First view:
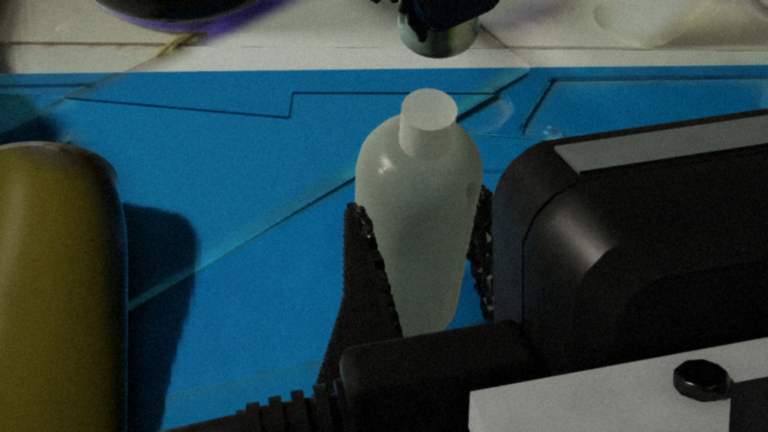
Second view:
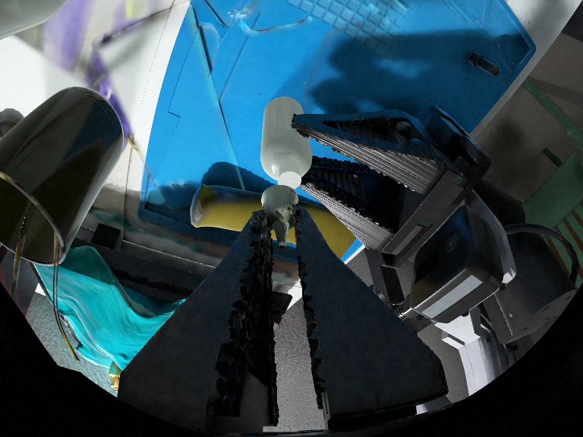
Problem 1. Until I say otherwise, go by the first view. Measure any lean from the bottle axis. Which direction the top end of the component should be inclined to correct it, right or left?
It should be inclined to the right.

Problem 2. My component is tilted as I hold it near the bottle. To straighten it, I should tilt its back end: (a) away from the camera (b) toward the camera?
a

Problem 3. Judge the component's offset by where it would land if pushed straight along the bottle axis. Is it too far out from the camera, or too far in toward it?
Too far out from the camera, 6 mm.
